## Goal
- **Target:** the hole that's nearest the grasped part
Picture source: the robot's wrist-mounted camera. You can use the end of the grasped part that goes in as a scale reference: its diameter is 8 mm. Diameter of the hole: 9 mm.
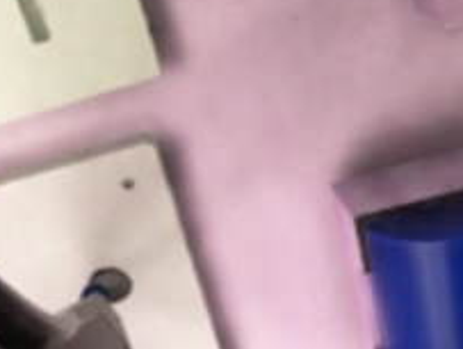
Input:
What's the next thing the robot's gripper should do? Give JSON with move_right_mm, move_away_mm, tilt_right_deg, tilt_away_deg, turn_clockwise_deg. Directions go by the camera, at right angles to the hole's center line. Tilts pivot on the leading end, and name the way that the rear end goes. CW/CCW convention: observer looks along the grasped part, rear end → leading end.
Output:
{"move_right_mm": 4.0, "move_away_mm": -2.7, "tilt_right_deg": 5, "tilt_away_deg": 8, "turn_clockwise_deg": 0}
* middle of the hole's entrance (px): (110, 285)
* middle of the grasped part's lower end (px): (95, 295)
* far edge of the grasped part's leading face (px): (94, 308)
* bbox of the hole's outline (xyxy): [94, 272, 125, 298]
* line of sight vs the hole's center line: 34°
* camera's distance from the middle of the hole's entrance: 17.7 cm
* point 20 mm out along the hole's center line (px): (106, 329)
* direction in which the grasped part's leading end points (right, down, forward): [0.10, -0.25, 0.96]
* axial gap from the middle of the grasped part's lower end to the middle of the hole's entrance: 2 mm
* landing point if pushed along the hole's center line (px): (95, 292)
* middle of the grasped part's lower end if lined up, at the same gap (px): (109, 289)
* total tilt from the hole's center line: 9°
